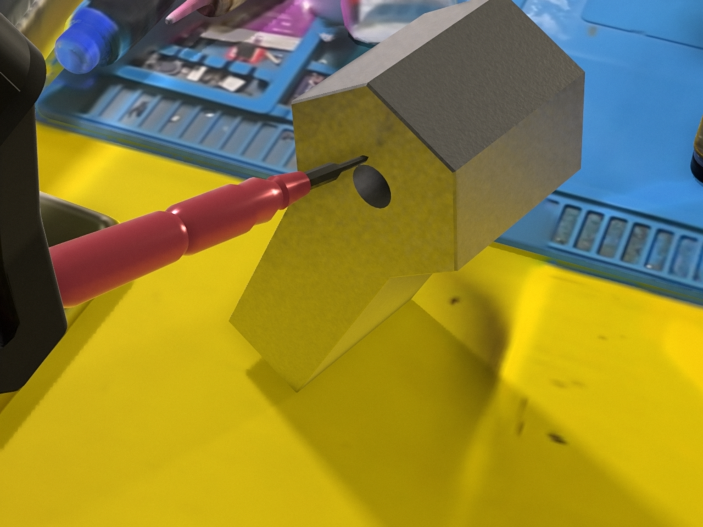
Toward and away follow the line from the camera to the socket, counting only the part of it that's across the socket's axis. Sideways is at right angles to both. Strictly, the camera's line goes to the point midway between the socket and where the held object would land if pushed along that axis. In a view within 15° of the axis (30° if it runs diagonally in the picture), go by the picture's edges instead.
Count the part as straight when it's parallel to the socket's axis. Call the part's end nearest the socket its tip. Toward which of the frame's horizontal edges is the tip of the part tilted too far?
Toward the bottom edge
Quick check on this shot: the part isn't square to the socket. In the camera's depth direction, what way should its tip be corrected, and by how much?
Toward the camera, 7°
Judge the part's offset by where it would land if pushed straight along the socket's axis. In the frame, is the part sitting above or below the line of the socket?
Above
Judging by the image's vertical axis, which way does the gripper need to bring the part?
Down
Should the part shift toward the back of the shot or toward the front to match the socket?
Toward the back
